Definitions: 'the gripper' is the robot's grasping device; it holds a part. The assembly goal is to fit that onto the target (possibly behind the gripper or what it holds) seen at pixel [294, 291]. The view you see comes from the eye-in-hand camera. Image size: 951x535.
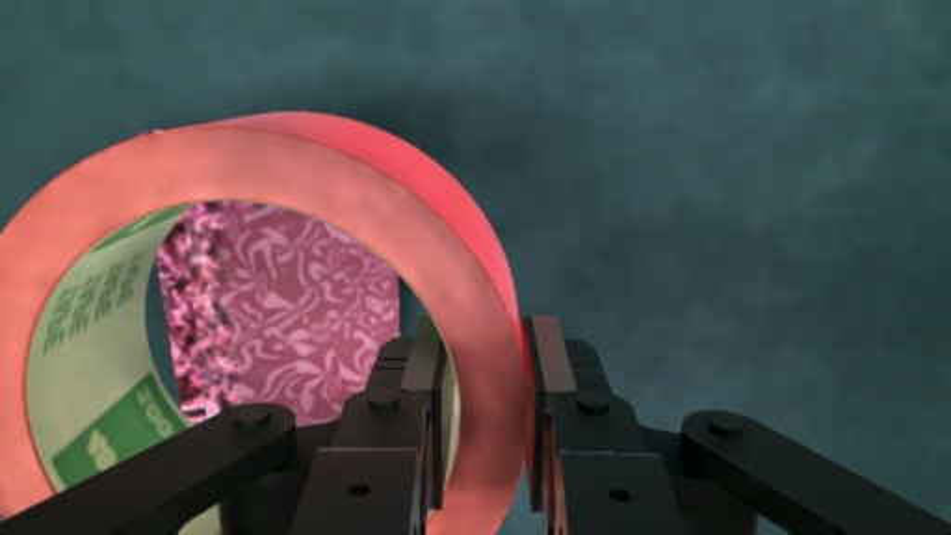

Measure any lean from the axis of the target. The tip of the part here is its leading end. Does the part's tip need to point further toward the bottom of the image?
No
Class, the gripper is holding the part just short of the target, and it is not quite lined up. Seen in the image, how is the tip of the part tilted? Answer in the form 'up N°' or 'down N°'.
down 4.2°
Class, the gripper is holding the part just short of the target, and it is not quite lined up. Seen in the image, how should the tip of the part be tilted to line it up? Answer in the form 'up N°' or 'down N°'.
up 4.2°
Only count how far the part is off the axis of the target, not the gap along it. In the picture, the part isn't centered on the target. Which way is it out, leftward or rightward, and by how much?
Rightward, 10 mm
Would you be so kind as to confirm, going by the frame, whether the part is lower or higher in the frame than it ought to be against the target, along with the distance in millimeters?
Higher, 2 mm
